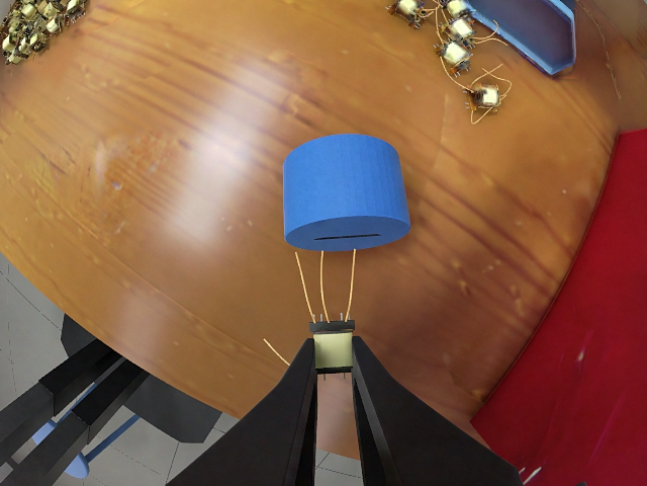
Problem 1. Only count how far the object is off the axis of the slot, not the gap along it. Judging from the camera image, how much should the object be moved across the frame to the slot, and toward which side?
9.1 mm toward the right

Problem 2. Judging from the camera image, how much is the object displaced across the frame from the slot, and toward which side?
9.1 mm toward the left

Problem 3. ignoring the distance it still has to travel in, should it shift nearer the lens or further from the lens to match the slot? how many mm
further from the lens, 9.5 mm
